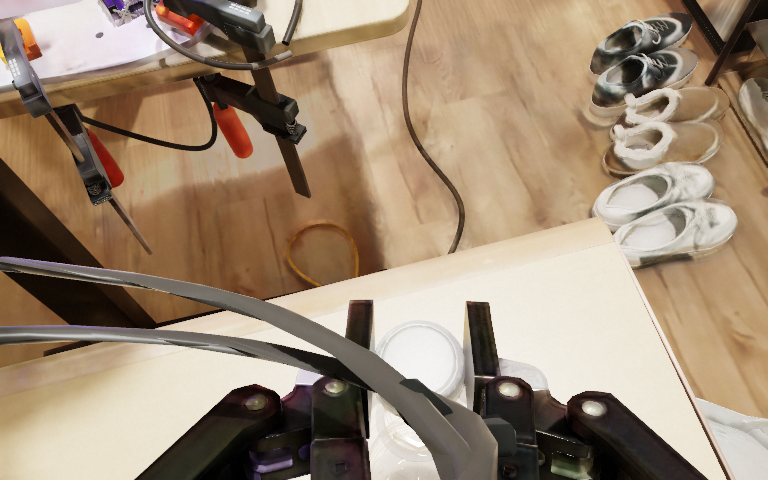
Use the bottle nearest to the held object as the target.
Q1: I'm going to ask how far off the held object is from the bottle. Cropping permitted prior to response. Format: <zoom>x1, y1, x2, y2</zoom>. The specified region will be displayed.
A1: <zoom>310, 290, 500, 480</zoom>
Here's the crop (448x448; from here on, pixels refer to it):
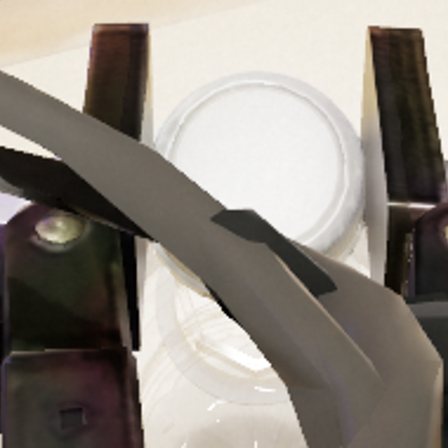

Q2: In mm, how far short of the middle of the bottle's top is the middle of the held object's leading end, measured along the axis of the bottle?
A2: Unclear when looking along the axis: roughly 26 to 50 mm. A look from the side would settle it.

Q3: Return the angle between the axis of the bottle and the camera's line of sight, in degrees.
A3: 14°

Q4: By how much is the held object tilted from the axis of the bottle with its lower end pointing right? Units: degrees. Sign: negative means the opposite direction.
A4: -1

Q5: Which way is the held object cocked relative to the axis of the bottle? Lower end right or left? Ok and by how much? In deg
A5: left, 1°

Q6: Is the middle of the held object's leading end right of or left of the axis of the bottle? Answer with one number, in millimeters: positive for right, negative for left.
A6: -0.5

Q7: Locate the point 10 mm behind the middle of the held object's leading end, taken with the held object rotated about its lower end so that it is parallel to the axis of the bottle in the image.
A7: (254, 168)

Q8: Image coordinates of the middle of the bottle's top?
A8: (259, 281)

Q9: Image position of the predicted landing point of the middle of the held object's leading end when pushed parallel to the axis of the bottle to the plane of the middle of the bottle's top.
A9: (255, 254)

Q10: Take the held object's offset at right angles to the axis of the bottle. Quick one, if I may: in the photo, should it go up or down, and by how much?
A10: Down, 4.0 mm

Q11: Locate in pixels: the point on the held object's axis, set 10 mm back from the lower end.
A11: (255, 170)

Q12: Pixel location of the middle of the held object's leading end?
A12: (254, 192)

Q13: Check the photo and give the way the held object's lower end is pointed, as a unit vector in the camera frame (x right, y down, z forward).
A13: [0.03, 0.45, 0.89]
